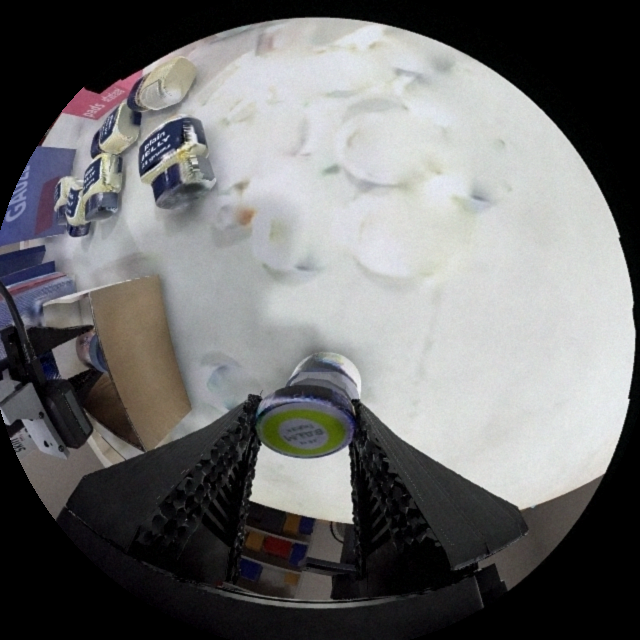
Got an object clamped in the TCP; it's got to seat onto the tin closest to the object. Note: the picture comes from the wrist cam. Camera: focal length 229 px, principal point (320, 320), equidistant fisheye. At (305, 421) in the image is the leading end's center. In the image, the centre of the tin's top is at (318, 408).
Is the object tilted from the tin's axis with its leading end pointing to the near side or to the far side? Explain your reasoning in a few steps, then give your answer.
If it were straight, the object would be seen about 45° from end-on
It's seen about 50° from end-on
Its tail end leans 50 - 45 = 5° to the far side, so its leading end points to the near side
Answer: near side

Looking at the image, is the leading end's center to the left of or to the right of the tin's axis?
left

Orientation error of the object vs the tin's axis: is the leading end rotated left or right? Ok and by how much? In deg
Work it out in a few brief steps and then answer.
Leading end at (305, 421)
10 mm back along its center line: (303, 440)
If it were straight, that would be at (298, 438)
The difference has a component of 5.6 px right
At about 2.66 px/mm, that's 5.6 / 2.66 = 2.1 mm
Its tail end leans asin(2.1 / 10) = 12° that way, so its leading end points left
Answer: 12° left

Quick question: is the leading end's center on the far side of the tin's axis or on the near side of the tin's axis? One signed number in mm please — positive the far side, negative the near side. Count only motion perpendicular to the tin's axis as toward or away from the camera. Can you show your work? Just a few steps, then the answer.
Leading end at (305, 421), tin at (318, 408)
Gap along the axis ≈ 16.8 mm
Pushed straight on, it lands at (313, 397)
Its miss has a component of 9.2 px to the near side
Scale that way ≈ 1.58 px/mm
Offset = 9.2 / 1.58 = 5.8 mm
Answer: -5.8

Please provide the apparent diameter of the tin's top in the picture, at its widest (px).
72

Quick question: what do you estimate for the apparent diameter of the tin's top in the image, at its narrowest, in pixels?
53

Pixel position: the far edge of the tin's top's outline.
(309, 431)

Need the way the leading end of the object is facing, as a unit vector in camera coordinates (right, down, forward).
[0.00, -0.42, 0.91]

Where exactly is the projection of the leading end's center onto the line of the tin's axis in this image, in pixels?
(310, 432)

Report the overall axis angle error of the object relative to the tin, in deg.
13
